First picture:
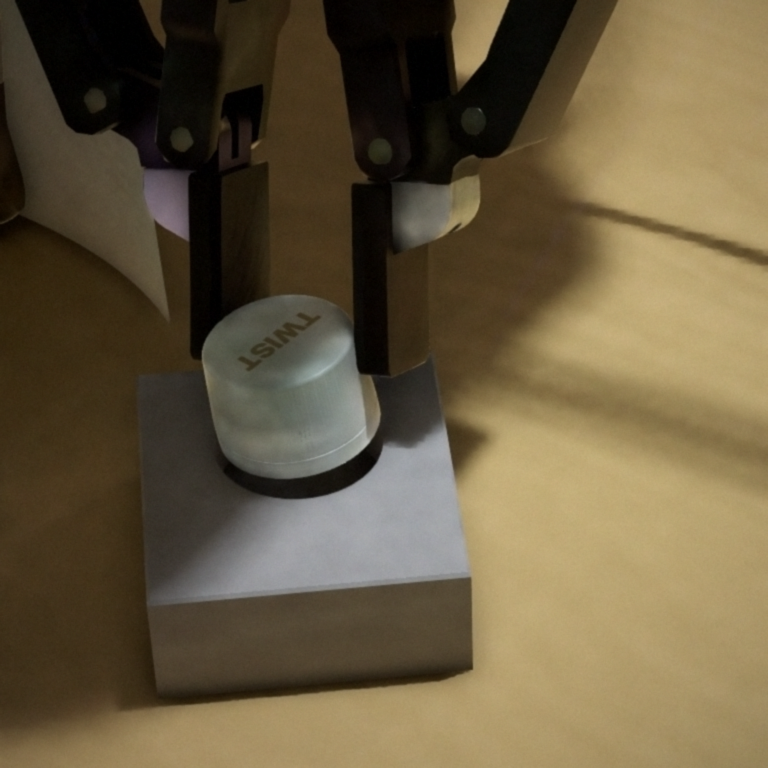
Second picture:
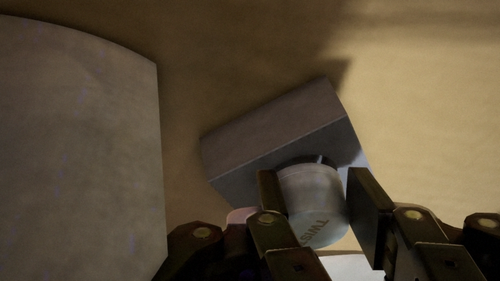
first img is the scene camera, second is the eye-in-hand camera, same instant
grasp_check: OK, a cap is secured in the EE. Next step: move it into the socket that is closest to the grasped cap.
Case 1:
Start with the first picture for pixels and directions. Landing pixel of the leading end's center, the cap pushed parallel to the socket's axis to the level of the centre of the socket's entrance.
(300, 439)
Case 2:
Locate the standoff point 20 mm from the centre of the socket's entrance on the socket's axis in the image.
(292, 364)
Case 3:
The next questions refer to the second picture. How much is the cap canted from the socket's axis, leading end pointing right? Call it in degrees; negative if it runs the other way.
7.6
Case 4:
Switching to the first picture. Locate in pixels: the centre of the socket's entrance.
(298, 442)
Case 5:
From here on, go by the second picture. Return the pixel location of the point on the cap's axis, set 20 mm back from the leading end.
(311, 228)
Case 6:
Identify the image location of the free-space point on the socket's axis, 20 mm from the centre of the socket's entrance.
(314, 219)
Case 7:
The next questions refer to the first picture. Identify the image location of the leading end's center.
(299, 424)
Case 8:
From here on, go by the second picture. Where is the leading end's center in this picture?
(302, 187)
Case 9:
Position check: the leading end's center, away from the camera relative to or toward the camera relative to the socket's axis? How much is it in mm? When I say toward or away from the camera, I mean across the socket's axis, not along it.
toward, 1 mm
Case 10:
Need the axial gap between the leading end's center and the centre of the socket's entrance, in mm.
4 mm
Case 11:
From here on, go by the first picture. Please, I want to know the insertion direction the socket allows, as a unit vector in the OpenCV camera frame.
[0.03, 0.76, 0.65]
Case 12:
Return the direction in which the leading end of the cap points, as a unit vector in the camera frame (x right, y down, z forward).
[0.16, 0.76, 0.63]
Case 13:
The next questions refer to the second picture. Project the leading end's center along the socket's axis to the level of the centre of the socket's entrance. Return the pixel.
(300, 179)
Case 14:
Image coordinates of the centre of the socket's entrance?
(299, 181)
